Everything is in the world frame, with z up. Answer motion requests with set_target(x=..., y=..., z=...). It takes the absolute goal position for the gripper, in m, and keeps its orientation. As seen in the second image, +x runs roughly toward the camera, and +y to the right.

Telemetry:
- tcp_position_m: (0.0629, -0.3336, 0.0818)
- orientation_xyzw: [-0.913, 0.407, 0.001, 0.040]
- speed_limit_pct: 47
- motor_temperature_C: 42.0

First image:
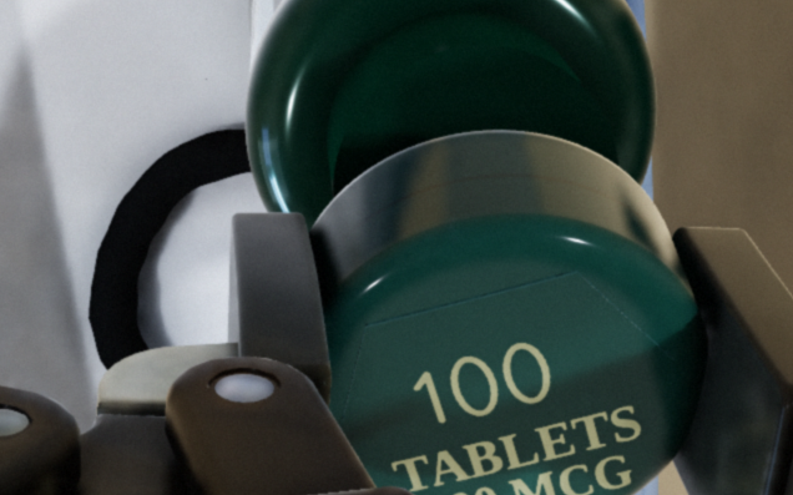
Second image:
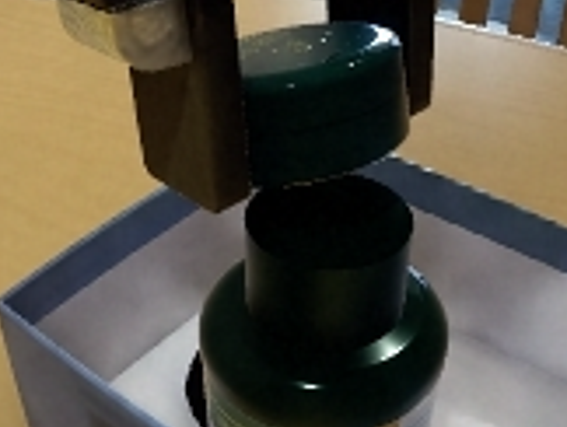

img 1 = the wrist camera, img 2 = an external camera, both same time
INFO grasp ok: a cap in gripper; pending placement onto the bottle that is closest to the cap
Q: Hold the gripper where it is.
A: set_target(x=0.0629, y=-0.3336, z=0.0818)
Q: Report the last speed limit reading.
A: 47%
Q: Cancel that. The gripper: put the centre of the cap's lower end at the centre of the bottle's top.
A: set_target(x=0.0688, y=-0.3284, z=0.0699)
